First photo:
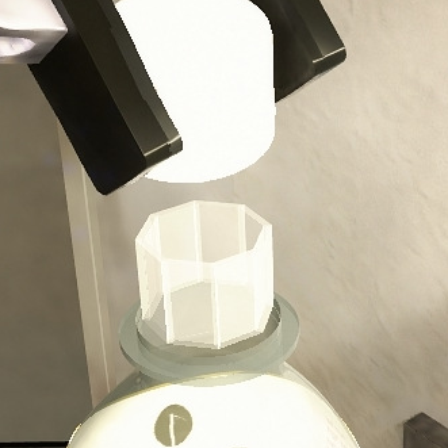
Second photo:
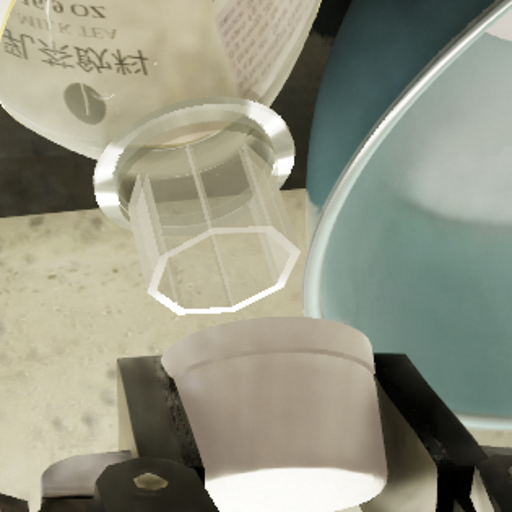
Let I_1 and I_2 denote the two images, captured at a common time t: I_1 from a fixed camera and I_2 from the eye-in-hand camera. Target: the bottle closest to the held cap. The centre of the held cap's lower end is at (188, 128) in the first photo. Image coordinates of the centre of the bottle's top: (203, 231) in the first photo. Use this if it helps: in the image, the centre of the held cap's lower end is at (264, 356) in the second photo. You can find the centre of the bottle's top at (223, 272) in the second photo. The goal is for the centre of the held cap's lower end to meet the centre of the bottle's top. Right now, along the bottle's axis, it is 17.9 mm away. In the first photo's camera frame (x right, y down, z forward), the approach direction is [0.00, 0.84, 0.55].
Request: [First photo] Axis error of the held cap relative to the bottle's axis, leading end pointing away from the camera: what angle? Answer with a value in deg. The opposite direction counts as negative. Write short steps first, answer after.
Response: If it were straight, the held cap would be seen about 65° from end-on
It's seen about 53° from end-on
Its tail end leans 65 - 53 = 12° towards the camera, so its leading end points away from the camera
Final answer: 12

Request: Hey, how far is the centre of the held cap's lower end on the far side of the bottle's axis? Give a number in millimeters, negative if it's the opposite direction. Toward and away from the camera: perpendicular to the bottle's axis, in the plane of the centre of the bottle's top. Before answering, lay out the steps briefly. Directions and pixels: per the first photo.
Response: The first photo: leading end at (188, 128), bottle at (203, 231)
The second photo: leading end at (264, 356), bottle at (223, 272)
Let g be the gap along the axis, d the offset away from the first photo's camera, and s the offset to the right in the first photo
s ≈ -1.6 mm
In the first photo it looks 17.5 mm out along the axis: 0.87 g + 0.5 d = 17.5
In the second photo it looks 13.0 mm out along the axis: 0.84 g - 0.33 d + 0.43 s = 13.0
Solving: g = 17.8 mm, d = 3.9 mm
Final answer: 3.9
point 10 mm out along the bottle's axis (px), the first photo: (200, 180)
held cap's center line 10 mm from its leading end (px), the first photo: (185, 79)
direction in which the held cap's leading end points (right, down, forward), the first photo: [-0.02, 0.71, 0.71]
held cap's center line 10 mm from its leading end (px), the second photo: (271, 424)
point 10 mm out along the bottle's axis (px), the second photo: (238, 327)
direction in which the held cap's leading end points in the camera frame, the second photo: [-0.01, -0.89, 0.45]
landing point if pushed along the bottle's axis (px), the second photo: (234, 255)
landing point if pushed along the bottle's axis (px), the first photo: (193, 220)
